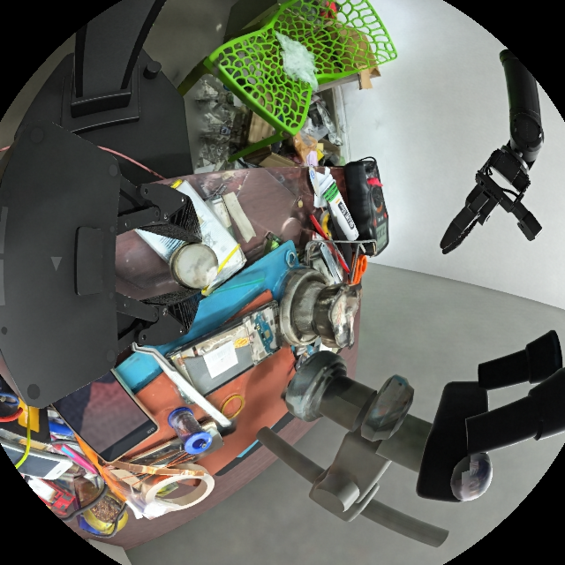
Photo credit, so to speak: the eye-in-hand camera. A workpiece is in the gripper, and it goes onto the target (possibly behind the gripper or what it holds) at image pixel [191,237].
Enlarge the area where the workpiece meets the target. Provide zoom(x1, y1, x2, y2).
zoom(50, 150, 310, 410)
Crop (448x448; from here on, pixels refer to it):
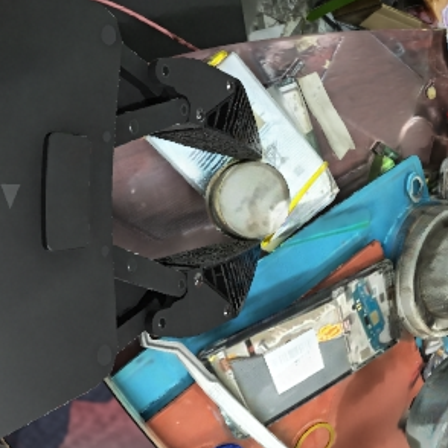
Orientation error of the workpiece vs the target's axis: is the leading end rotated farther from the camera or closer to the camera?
farther
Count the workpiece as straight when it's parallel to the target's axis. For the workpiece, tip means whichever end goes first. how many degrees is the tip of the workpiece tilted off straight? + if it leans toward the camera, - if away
-7°
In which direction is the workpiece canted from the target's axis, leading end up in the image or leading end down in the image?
down
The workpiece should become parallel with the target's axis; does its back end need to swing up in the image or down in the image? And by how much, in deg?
7° down
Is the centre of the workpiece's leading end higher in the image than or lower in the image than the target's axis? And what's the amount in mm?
25.6 mm lower
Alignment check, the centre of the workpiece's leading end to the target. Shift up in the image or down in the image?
up
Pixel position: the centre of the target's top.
(244,151)
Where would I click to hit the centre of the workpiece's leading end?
(243,199)
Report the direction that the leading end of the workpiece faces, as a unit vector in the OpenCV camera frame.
[-0.64, -0.06, 0.77]
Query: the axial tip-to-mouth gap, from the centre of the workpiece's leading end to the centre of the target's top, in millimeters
12.2
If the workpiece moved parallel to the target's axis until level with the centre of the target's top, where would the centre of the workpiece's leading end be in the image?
(235,196)
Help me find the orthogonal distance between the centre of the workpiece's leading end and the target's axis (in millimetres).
25.7
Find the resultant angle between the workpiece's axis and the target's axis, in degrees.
10
